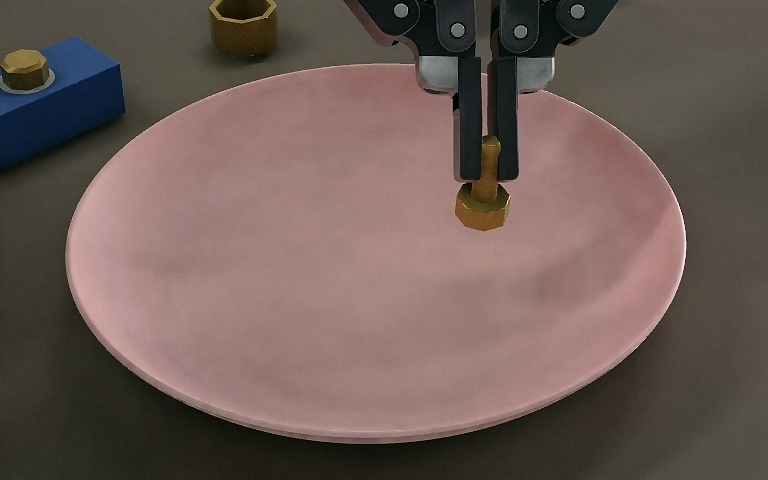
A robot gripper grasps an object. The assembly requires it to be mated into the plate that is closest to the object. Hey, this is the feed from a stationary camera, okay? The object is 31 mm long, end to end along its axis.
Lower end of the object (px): (481, 217)
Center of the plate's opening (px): (373, 222)
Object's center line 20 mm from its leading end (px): (486, 168)
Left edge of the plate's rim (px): (75, 221)
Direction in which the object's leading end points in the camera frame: [-0.05, 0.76, 0.65]
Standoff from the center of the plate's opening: 2.8 mm
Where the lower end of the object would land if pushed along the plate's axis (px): (481, 224)
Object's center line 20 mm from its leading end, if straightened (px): (482, 165)
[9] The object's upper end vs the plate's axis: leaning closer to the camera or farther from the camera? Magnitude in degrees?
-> 4° closer
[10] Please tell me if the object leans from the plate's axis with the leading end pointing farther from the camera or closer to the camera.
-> Farther
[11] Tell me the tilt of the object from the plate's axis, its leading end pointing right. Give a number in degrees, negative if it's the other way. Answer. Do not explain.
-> -3
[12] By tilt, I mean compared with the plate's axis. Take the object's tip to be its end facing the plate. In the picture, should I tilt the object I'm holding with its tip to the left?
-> No
